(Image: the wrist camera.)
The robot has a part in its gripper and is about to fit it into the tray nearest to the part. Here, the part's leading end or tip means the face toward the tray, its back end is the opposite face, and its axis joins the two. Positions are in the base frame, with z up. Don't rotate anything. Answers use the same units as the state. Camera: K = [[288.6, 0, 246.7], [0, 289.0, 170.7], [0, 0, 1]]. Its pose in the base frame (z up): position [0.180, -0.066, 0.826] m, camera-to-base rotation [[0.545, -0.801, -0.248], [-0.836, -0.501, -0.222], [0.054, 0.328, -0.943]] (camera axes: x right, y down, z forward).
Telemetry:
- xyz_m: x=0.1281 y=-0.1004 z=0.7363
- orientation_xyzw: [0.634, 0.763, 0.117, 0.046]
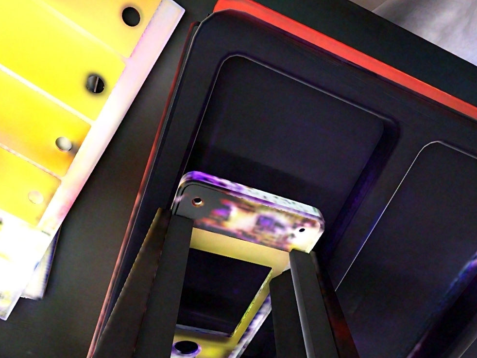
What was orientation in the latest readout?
[0.634, 0.763, 0.117, 0.046]
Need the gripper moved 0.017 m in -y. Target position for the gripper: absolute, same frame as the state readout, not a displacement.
x=0.1281 y=-0.1174 z=0.7363
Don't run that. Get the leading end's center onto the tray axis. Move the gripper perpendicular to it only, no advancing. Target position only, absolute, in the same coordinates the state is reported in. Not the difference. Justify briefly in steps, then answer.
Now at x=0.1281 y=-0.1004 z=0.7363
Move by x=0.0176 y=-0.0070 z=0.0000
x: 0.1281 + 0.0176 = 0.1457
y: -0.1004 - 0.0070 = -0.1074
z: 0.7363 + 0.0000 = 0.7363
So: x=0.1457 y=-0.1074 z=0.7363
